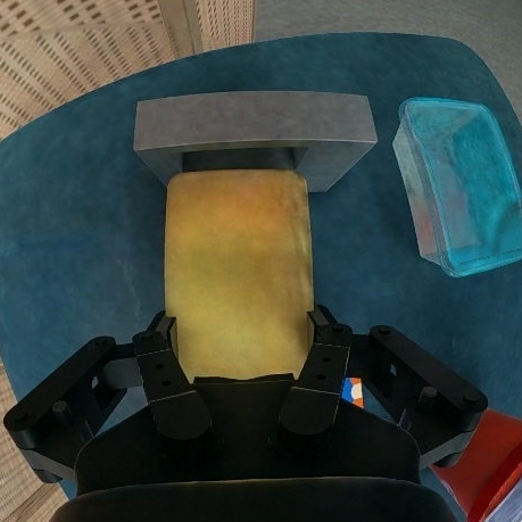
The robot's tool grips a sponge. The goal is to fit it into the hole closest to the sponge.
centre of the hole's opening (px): [238, 160]

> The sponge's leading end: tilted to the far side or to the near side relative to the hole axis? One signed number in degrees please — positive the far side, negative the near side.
+5

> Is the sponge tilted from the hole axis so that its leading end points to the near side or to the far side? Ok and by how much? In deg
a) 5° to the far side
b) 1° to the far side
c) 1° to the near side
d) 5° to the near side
a
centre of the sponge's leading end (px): [235, 180]
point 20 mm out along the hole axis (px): [240, 195]
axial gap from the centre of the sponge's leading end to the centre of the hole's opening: 11.6 mm
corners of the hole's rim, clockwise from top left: [167, 153], [308, 147], [296, 169], [181, 175]
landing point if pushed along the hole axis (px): [234, 161]
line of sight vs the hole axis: 68°
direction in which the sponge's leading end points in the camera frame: [-0.04, -0.99, 0.15]

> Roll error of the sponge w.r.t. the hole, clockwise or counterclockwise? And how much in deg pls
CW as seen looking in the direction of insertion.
0°

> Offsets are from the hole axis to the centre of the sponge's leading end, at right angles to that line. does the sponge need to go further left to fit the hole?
no

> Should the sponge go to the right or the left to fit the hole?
It should go to the right.

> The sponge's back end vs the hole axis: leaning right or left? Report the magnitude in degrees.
1° left
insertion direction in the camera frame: [-0.05, -1.00, 0.07]
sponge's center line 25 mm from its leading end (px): [237, 225]
